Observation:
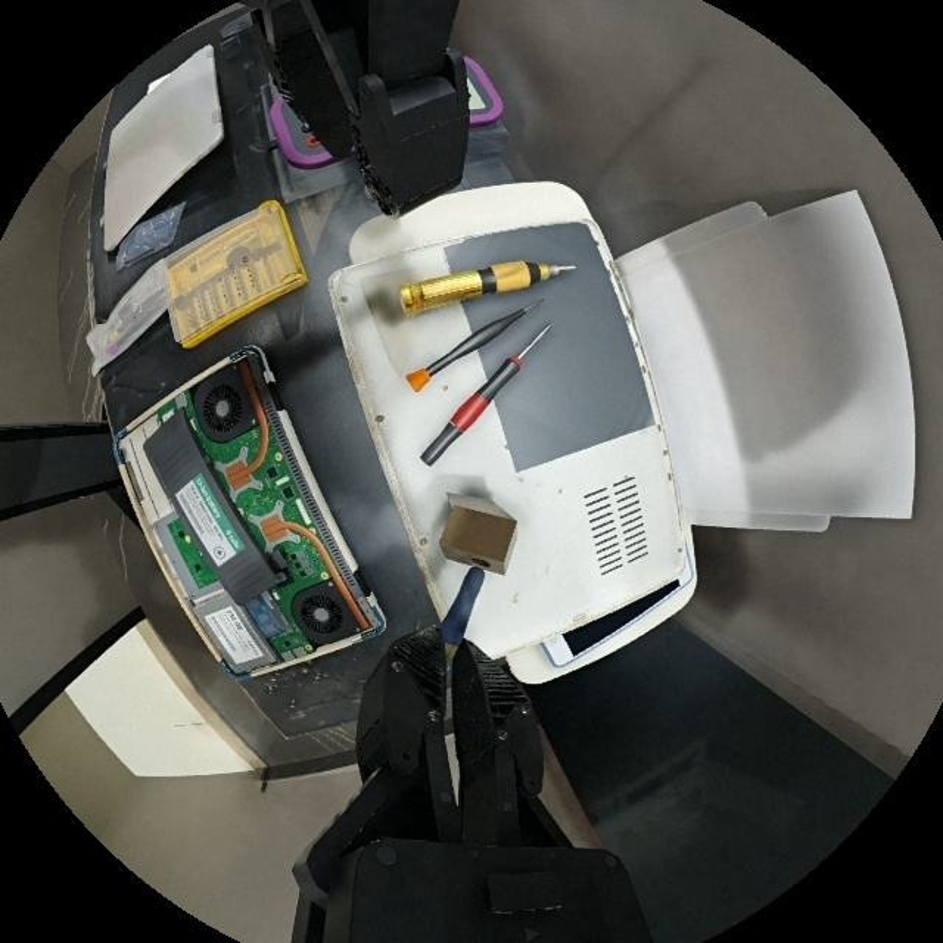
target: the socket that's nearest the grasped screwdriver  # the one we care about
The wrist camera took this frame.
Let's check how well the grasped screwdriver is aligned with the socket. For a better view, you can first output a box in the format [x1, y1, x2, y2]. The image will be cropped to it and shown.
[410, 500, 560, 650]
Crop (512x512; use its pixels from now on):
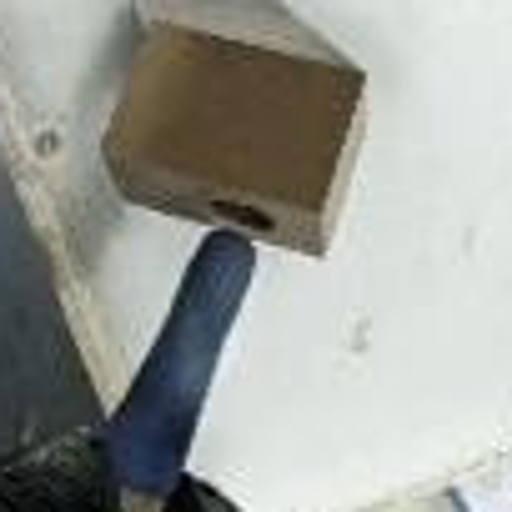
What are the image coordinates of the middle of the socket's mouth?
[242, 215]
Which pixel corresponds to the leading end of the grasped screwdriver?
[236, 232]
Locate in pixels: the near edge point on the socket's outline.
[245, 204]
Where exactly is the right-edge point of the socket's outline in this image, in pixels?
[275, 226]
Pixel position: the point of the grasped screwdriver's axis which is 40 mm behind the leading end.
[138, 460]
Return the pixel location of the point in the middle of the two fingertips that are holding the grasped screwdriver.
[127, 469]
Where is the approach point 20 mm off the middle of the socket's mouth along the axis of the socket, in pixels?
[202, 323]
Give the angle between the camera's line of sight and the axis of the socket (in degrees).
73°
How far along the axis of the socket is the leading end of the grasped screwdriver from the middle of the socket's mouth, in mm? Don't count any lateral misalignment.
5.7 mm
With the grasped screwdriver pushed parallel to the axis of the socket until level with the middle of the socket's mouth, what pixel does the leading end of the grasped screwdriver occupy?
[248, 201]
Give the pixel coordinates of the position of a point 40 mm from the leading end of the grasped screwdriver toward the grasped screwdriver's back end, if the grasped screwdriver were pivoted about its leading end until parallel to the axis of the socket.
[151, 465]
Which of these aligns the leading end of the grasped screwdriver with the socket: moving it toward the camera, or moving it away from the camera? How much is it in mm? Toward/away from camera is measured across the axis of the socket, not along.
Can't tell exactly from this view: probably between 1.0 mm toward and 11.0 mm away. I'd look again from closer, or from another side.
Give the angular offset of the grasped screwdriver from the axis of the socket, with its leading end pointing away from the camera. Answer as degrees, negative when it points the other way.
-9
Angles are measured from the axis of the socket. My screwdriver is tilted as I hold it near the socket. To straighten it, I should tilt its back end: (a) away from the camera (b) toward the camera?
b
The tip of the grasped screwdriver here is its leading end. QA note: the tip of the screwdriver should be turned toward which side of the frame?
Left
